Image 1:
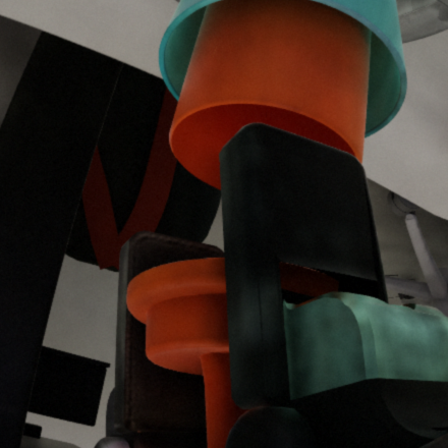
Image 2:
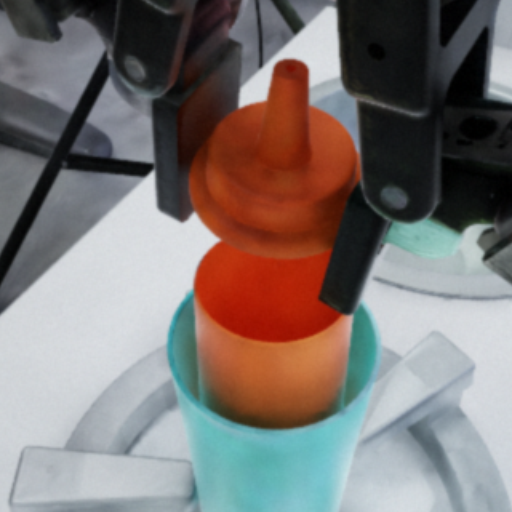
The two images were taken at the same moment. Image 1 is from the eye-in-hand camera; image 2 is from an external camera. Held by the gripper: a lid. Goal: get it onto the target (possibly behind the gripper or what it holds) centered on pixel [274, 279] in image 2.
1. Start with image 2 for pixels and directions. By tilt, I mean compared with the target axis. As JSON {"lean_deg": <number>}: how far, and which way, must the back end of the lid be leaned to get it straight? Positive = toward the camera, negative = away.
{"lean_deg": -7}
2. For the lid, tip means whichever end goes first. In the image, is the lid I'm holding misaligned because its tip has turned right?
No
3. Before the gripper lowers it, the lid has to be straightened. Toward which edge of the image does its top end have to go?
Left
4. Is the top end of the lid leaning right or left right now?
Right
